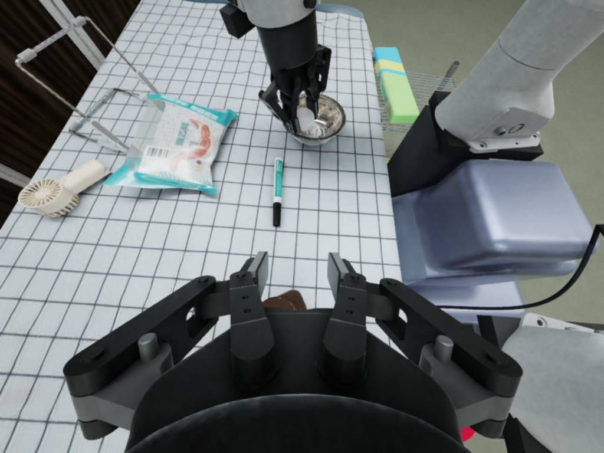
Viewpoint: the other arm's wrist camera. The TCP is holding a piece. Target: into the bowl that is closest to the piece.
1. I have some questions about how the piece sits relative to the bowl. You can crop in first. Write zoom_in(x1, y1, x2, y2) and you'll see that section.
zoom_in(230, 60, 360, 190)
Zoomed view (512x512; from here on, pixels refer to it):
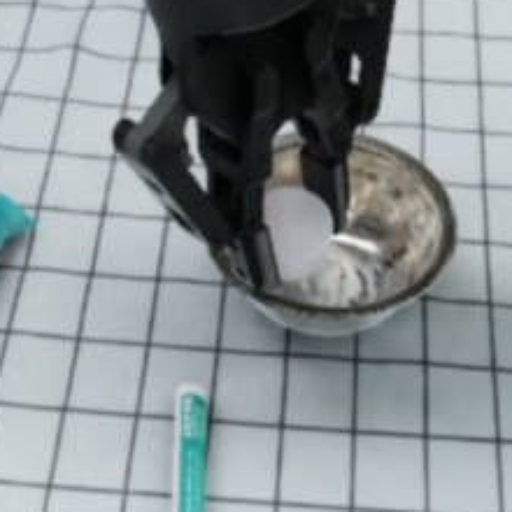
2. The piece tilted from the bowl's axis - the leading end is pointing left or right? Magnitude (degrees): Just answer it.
0 degrees
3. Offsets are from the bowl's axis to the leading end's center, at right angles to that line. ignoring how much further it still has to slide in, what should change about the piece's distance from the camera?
make it farther
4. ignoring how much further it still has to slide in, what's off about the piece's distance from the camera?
it's too close
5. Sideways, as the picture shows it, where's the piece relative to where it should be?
Too far left
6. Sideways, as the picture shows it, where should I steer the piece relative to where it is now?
Further right
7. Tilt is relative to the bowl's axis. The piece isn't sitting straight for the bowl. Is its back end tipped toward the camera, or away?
Toward
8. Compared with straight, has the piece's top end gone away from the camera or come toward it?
Toward
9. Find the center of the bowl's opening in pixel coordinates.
(330, 219)
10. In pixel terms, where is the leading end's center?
(289, 244)
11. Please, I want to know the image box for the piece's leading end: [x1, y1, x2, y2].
[248, 207, 329, 280]
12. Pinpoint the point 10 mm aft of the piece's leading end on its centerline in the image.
(289, 230)
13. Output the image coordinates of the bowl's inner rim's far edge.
(335, 139)
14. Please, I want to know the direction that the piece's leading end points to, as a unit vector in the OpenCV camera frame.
[-0.02, 0.16, 0.99]
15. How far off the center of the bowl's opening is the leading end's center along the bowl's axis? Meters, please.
0.010 m
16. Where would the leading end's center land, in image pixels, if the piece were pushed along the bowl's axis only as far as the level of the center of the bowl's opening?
(288, 260)
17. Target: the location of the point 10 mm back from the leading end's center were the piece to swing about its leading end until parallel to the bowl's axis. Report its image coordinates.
(290, 226)
